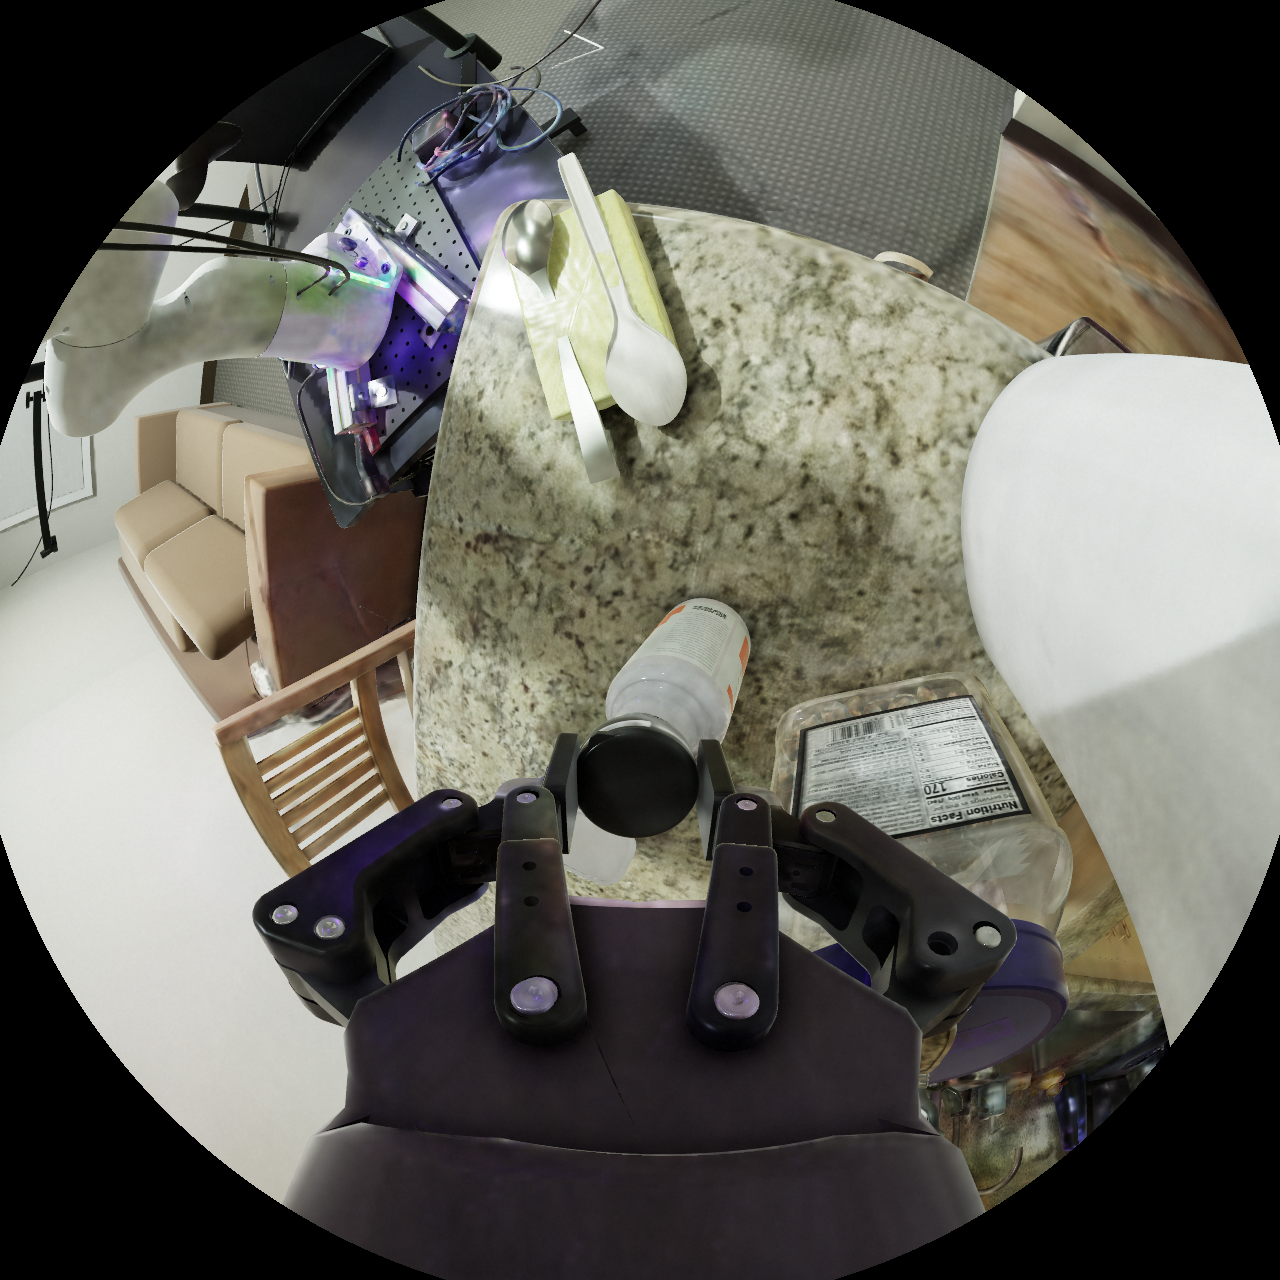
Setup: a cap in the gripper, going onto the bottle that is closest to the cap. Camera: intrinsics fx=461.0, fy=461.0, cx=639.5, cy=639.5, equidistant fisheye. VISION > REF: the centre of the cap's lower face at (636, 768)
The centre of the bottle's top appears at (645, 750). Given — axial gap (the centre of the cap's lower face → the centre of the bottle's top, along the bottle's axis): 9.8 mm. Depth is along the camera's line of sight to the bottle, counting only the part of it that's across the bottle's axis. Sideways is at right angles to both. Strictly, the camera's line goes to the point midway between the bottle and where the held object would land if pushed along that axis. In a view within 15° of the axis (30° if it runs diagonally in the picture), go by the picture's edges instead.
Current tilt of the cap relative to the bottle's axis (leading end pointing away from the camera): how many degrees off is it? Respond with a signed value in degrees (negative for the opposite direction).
+18
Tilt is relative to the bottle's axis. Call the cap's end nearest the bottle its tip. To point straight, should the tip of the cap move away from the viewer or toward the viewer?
toward
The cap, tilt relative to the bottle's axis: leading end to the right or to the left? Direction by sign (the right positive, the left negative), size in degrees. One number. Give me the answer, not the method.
-12
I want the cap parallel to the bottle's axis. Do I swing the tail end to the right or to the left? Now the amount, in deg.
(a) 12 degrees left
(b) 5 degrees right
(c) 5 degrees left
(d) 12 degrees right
a
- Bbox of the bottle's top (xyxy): [604, 712, 689, 784]
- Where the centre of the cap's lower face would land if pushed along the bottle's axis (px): (645, 751)
